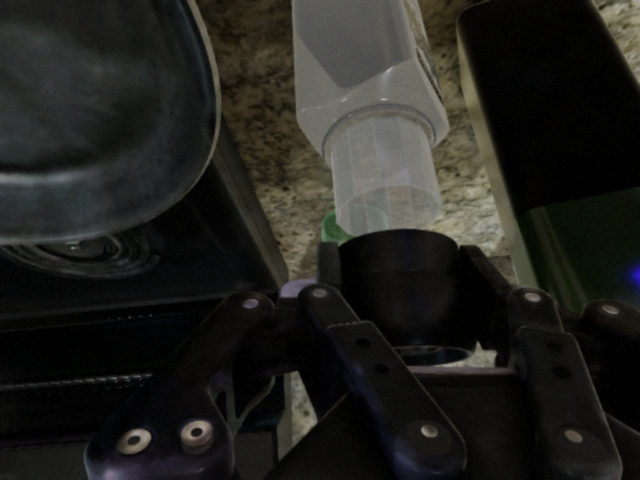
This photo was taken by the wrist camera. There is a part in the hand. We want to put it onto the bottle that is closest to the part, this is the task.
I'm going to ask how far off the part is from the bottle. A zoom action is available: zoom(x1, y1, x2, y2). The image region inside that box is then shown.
zoom(260, 170, 520, 430)
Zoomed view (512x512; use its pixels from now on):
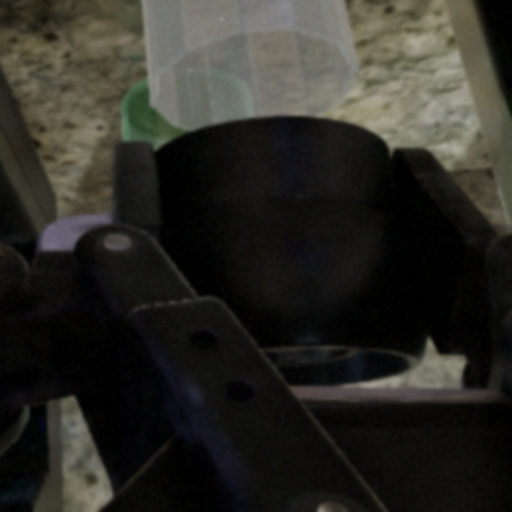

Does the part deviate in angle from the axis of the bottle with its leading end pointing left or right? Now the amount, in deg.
right, 3°

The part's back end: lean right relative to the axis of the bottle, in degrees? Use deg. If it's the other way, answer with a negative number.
-3

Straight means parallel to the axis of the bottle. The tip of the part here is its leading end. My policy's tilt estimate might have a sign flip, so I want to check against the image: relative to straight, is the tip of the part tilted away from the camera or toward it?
The tip is tilted toward the camera.

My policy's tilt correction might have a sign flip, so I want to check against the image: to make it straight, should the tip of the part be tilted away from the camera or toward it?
The tip should be tilted away from the camera.

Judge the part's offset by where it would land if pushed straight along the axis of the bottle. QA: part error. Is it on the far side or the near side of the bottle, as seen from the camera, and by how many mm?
Far side, 4.9 mm

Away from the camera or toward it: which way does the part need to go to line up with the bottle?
toward
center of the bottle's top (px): (252, 87)
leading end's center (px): (264, 166)
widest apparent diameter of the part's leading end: 246 px
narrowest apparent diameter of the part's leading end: 90 px
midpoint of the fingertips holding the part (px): (267, 181)
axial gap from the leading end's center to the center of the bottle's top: 15.3 mm
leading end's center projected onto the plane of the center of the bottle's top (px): (254, 99)
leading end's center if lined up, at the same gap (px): (262, 155)
